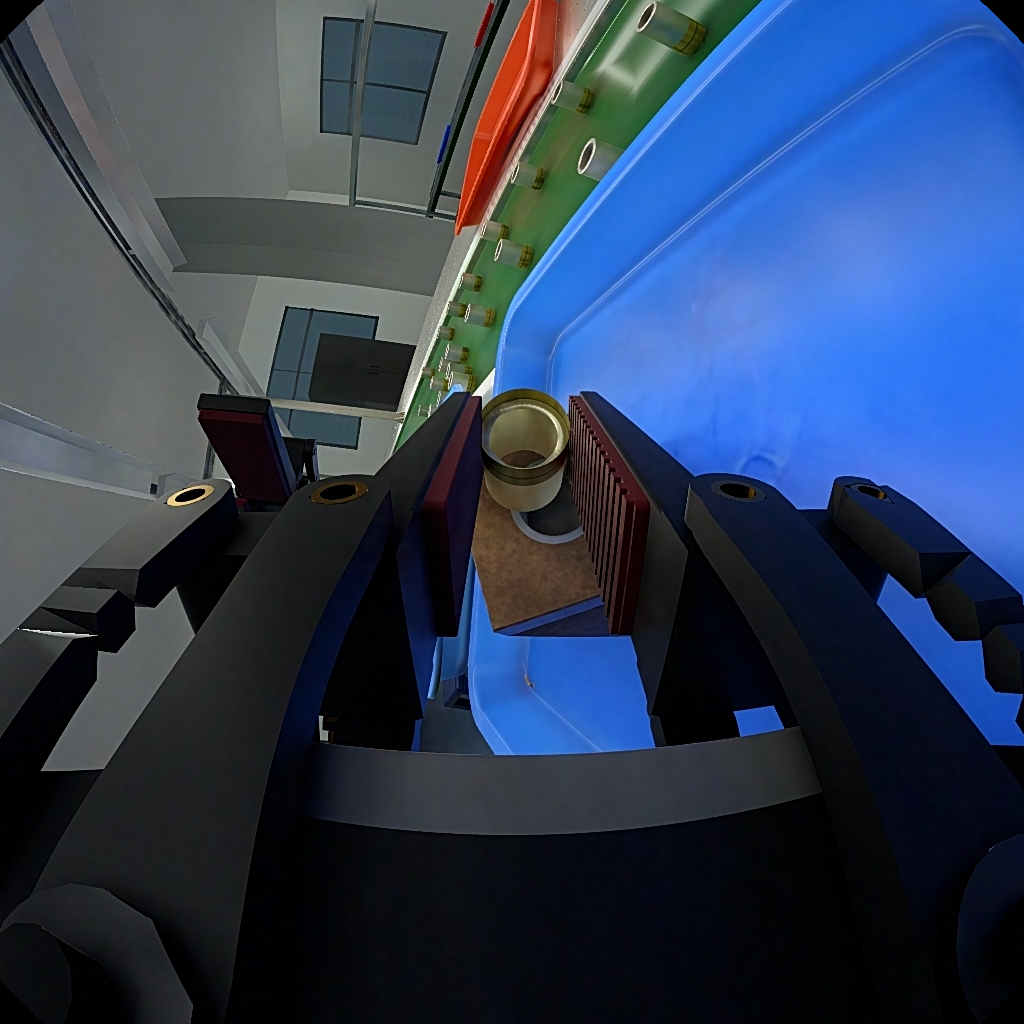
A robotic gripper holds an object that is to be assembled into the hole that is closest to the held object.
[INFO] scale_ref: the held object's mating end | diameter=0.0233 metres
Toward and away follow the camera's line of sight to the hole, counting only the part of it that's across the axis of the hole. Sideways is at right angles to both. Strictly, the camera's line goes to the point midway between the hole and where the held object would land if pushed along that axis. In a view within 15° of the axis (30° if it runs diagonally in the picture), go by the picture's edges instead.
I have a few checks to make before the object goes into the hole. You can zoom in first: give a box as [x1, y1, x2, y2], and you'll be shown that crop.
[420, 380, 630, 590]
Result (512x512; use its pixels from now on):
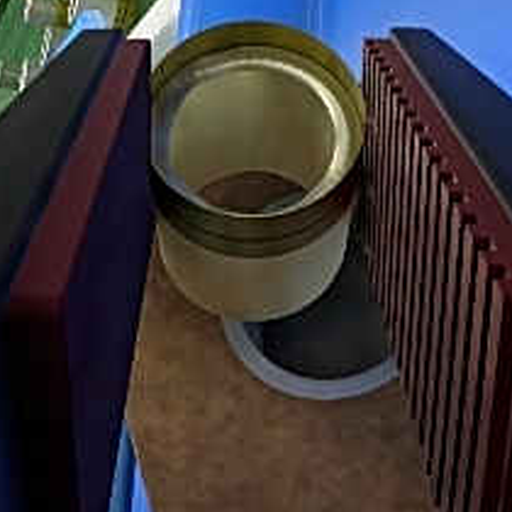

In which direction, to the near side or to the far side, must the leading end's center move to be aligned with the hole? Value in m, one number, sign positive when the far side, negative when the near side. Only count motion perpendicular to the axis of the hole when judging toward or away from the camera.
-0.009

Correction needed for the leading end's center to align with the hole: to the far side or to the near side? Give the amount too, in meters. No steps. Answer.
Near side, 0.009 m

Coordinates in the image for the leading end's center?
[252, 234]

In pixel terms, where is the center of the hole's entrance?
[330, 287]

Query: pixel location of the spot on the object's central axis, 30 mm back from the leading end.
[252, 113]

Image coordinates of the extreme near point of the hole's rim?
[374, 367]

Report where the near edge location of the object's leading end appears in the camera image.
[293, 313]

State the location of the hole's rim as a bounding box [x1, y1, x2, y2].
[237, 200, 424, 379]

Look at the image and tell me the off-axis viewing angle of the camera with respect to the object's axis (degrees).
23.9 degrees

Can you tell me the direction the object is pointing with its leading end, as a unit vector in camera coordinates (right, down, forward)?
[0.02, 0.34, 0.94]

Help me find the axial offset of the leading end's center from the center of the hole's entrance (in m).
0.007 m

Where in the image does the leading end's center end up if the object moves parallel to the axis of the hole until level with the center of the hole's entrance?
[264, 253]
